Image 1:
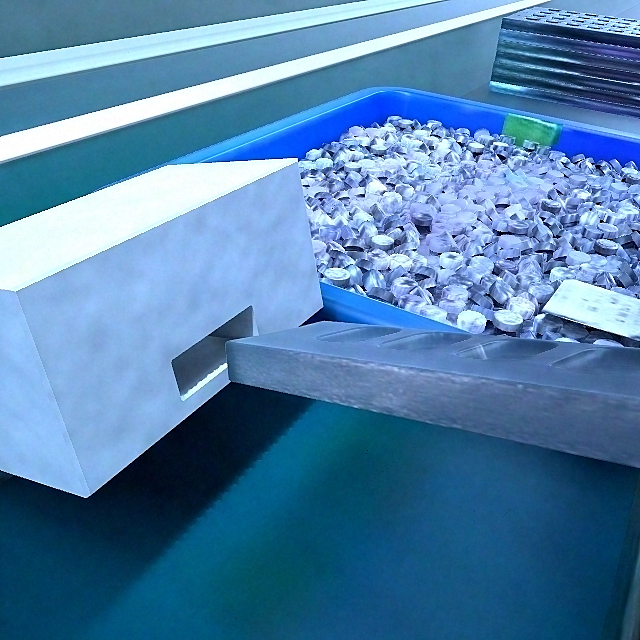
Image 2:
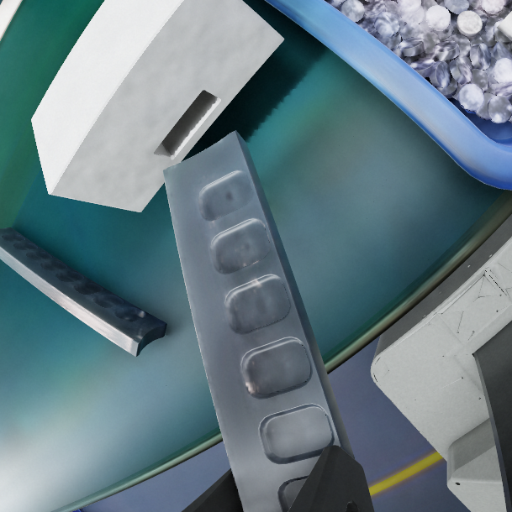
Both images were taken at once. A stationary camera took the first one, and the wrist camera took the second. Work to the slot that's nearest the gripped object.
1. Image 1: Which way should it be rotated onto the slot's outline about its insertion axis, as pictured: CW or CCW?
CCW
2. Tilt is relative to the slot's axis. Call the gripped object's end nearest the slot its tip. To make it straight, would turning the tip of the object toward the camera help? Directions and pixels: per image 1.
Yes
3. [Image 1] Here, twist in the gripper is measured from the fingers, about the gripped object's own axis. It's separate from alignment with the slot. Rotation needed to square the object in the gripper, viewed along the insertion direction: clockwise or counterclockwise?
Counterclockwise
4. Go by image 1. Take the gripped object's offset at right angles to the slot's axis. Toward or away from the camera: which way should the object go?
Away from the camera
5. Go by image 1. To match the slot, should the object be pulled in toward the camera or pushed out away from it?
Pushed out
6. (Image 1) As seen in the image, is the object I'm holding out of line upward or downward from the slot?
upward
